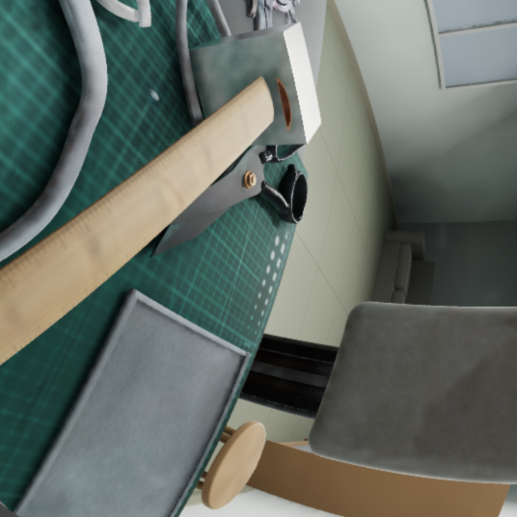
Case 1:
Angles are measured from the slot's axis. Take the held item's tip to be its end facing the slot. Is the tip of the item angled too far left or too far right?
Too far right
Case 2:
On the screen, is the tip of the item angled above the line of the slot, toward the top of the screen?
Yes
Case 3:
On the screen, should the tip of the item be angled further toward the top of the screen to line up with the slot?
No
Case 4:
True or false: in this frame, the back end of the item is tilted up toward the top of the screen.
False
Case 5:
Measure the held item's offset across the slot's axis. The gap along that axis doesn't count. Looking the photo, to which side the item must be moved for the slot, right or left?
Right
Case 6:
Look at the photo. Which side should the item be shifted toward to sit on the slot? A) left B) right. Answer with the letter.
B
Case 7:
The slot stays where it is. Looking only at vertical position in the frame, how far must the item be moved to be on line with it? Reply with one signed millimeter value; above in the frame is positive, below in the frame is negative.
-9 mm
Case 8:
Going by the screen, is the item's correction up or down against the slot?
The correction is down on the screen.
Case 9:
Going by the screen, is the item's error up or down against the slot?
The error is up on the screen.
